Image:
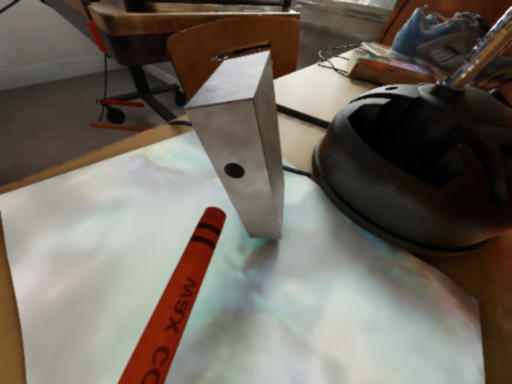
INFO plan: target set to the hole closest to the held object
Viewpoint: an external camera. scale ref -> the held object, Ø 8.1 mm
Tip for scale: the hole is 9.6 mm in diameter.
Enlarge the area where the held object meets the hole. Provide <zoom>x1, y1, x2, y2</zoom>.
<zoom>90, 110, 300, 320</zoom>
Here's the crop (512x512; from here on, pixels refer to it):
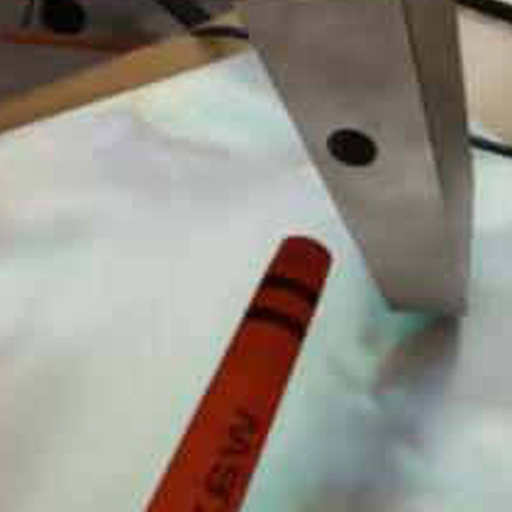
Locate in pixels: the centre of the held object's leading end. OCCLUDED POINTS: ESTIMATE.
[307, 250]
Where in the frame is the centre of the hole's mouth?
[352, 148]
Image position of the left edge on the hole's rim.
[327, 140]
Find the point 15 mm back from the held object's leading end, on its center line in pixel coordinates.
[263, 351]
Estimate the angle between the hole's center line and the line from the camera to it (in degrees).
46.8
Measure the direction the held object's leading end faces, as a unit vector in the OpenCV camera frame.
[0.20, -0.72, 0.67]
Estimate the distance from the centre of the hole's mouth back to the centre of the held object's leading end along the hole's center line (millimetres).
25.0
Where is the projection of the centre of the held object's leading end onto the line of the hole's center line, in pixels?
[315, 264]
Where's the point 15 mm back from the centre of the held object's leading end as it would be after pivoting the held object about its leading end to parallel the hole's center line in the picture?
[272, 355]
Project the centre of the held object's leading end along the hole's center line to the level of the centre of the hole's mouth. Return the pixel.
[347, 133]
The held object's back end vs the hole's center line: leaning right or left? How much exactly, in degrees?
4.2° left
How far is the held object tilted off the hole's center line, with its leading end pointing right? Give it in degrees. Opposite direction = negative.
+4.2
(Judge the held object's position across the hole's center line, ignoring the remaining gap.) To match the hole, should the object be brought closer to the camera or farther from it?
Farther
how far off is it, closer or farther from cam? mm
closer, 3.5 mm
